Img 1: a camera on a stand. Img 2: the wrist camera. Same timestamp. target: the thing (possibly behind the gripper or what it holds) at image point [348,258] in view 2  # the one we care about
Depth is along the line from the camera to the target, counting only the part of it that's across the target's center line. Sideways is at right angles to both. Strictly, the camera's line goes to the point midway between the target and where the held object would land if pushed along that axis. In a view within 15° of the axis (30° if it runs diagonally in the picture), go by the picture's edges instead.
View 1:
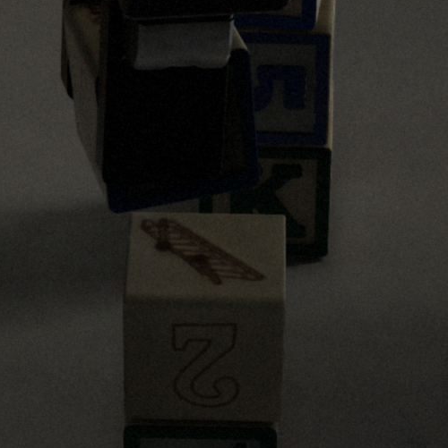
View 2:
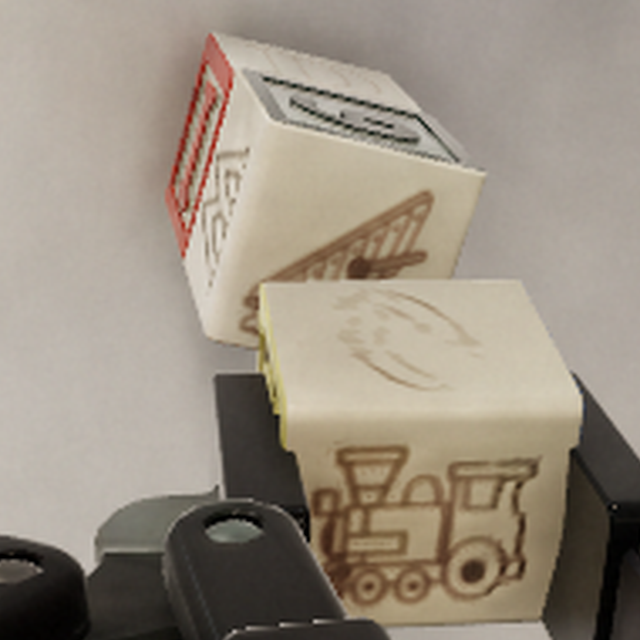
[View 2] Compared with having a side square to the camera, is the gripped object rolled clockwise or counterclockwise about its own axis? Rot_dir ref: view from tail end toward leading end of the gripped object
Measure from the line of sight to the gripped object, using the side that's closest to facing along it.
Clockwise

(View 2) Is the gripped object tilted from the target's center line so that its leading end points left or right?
Right

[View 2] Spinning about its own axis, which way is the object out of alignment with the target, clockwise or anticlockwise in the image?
It's out anticlockwise.

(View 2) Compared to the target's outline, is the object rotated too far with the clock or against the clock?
against

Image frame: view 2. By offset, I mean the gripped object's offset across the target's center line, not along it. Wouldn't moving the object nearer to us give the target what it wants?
Yes

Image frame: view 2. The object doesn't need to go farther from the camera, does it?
No, it doesn't.

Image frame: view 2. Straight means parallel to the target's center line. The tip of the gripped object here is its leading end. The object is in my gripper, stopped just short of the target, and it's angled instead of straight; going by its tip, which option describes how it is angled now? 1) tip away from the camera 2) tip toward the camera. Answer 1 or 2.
2
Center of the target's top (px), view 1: [206, 253]
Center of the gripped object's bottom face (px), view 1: [167, 162]
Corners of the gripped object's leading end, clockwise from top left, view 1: [77, 139], [221, 112], [261, 187], [110, 216]
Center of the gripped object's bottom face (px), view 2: [383, 384]
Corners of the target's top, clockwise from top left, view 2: [270, 118], [491, 174], [418, 386], [204, 342]
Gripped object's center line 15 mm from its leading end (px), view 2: [404, 452]
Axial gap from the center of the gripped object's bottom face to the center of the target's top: 22 mm
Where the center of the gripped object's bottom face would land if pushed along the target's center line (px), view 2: [346, 312]
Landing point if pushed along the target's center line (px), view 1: [167, 258]
